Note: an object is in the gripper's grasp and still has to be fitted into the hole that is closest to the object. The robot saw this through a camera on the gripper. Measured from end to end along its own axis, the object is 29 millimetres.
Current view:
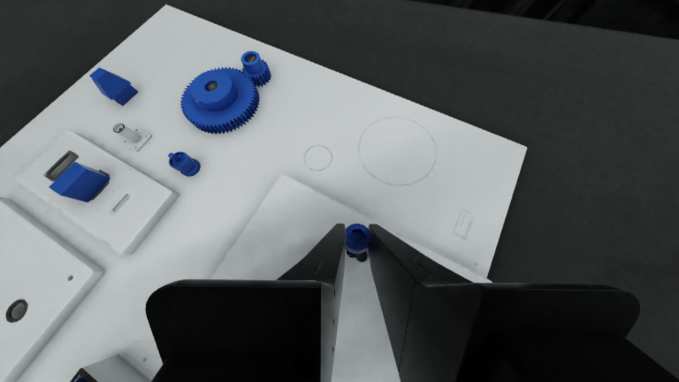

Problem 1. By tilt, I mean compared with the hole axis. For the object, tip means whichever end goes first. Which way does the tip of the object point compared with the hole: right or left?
Left
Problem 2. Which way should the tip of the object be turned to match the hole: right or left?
Right
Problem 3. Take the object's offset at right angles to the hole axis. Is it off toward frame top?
Yes
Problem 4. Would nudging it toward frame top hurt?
Yes
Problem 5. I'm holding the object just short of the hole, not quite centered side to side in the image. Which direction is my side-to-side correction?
Rightward.
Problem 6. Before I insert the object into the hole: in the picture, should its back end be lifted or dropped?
Dropped
